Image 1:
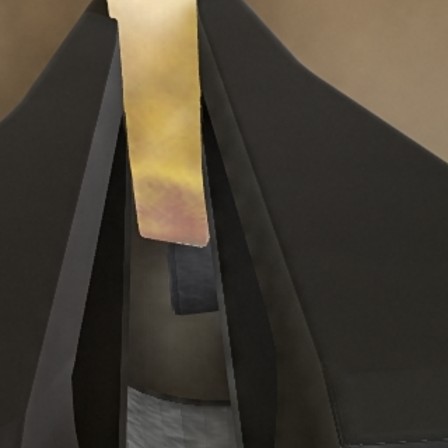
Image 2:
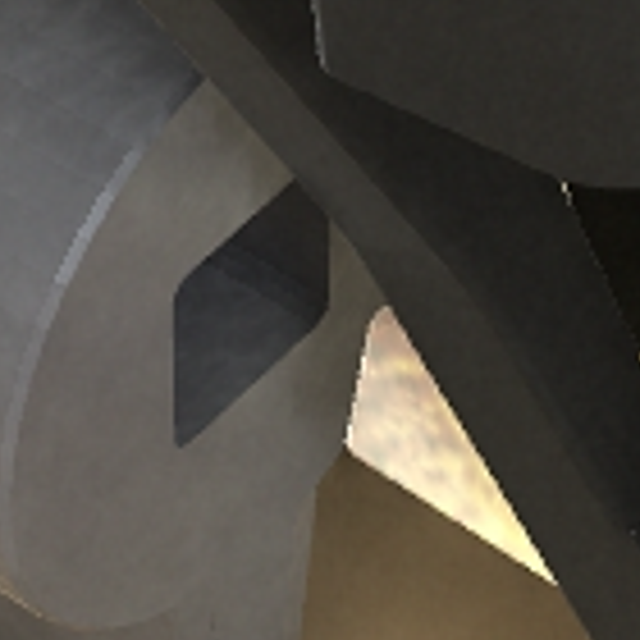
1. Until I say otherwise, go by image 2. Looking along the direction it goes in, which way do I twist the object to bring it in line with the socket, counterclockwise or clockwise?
Twist it 13° counterclockwise.
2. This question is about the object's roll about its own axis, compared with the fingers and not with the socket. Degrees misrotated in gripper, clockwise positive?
+11°
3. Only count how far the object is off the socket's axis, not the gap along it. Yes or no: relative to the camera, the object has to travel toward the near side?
Yes
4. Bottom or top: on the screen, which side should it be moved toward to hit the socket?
bottom
